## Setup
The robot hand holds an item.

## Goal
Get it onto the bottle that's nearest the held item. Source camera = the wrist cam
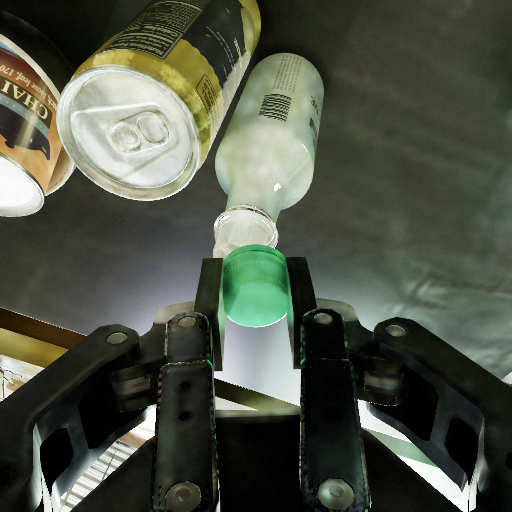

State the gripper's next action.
Swing the item's rear end 10° to the left and 3° further from the camera, pivoting on its leading end. Shift the item 7.0 mm to the left and 3.1 mm further from the camera. Then push it straight on.
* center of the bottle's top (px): (238, 261)
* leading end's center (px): (255, 269)
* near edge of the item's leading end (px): (261, 244)
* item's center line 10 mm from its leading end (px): (255, 288)
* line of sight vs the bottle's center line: 44°
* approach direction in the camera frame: [0.16, -0.66, 0.73]
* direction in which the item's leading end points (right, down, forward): [-0.01, -0.66, 0.75]
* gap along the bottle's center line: 4.9 mm
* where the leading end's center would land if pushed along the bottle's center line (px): (257, 260)
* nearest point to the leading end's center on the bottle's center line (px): (235, 270)
